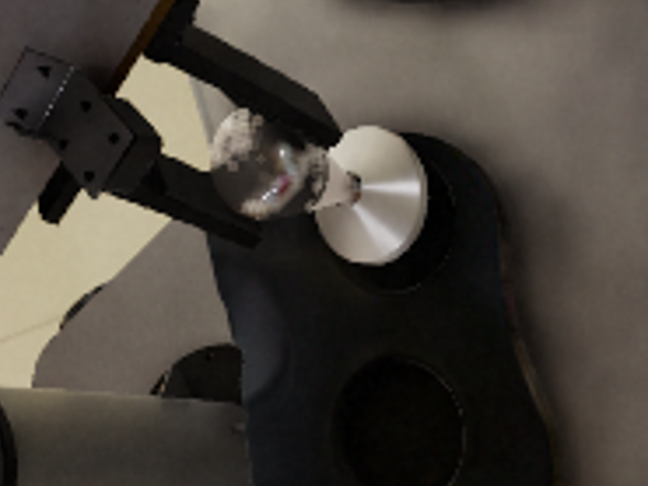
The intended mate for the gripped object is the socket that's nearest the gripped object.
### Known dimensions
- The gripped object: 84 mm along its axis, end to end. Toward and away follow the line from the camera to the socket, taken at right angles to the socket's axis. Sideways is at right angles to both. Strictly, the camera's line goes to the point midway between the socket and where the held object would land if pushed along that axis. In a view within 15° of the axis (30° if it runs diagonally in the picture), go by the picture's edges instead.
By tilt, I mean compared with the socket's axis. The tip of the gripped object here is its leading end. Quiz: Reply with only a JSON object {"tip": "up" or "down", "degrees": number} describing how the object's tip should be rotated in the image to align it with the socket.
{"tip": "down", "degrees": 4}
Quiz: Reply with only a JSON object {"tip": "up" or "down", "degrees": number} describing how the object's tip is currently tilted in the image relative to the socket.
{"tip": "up", "degrees": 4}
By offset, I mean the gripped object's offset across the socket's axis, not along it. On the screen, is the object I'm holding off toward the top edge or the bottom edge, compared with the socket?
top
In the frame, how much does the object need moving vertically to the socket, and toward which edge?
5.8 mm, toward the bottom edge
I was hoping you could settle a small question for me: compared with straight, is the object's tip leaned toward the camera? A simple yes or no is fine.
Yes
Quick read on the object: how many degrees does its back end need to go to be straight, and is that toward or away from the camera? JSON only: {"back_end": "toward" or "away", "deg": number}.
{"back_end": "toward", "deg": 7}
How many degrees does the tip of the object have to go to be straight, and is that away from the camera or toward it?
7°, away from the camera
